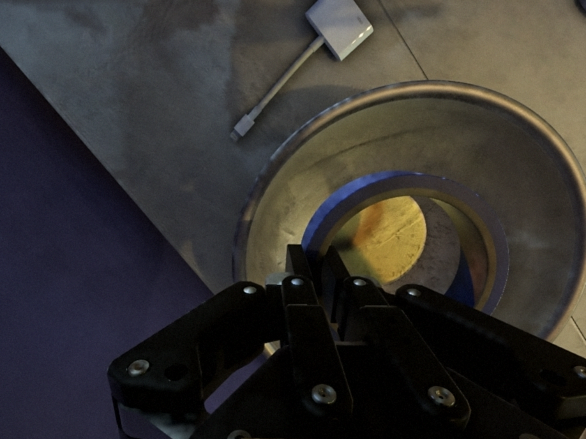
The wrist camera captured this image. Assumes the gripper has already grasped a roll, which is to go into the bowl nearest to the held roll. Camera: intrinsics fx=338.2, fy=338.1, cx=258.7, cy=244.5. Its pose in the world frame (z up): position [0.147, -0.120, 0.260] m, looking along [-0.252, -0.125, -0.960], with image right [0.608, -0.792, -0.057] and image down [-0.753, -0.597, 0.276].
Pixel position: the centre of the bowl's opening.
(406, 271)
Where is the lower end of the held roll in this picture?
(386, 260)
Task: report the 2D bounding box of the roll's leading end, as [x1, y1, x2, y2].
[298, 170, 478, 338]
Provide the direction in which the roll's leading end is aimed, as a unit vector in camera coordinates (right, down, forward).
[0.05, -0.28, 0.96]
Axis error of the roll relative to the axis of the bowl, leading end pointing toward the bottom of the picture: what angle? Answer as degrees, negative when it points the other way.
0
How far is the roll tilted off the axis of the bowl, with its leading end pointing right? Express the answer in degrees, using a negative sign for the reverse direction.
0
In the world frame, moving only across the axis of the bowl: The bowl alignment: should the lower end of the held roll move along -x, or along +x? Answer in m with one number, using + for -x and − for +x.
-0.0013
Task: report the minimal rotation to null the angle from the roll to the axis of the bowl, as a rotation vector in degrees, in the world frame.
[0, 0, 0]
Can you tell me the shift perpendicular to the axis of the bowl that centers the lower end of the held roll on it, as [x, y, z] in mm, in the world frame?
[1.3, -17.1, 0.0]
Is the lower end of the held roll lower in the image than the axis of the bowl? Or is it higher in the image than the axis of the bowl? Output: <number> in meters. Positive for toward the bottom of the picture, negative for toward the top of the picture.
-0.0093
